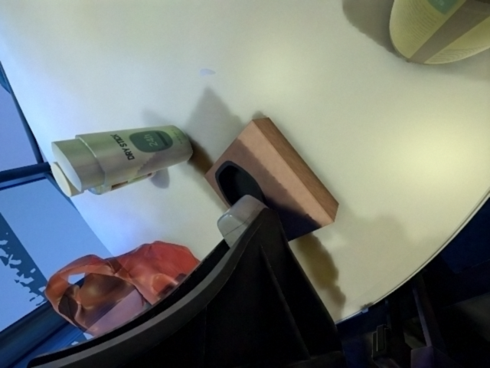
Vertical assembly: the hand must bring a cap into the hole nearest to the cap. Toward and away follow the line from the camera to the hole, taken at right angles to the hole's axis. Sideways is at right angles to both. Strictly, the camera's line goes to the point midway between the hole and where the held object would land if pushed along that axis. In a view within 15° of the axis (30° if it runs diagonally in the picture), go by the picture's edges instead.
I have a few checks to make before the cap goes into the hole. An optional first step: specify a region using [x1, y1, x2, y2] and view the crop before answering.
[180, 130, 340, 290]
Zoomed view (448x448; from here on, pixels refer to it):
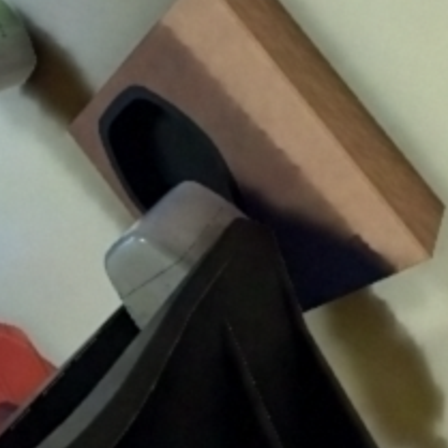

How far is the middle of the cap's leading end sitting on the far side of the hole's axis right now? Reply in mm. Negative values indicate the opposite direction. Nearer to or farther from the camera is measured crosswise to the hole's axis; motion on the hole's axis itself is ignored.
-6

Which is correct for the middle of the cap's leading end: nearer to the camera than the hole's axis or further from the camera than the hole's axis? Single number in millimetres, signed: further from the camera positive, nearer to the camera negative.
-6

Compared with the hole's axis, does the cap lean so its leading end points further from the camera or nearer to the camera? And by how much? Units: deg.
1° further

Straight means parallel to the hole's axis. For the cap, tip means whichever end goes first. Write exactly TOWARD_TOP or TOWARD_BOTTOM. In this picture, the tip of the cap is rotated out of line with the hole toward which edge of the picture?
TOWARD_TOP

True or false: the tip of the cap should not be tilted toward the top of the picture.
True

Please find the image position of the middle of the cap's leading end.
[222, 253]

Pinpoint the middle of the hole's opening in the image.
[169, 175]

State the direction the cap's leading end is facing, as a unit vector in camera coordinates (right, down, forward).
[0.46, -0.39, 0.79]

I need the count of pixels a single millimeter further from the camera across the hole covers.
2.5

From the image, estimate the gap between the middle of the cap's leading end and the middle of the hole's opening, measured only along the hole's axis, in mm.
12

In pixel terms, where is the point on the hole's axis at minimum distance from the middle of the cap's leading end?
[148, 190]

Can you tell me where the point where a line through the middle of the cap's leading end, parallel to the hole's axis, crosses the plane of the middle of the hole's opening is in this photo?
[240, 233]
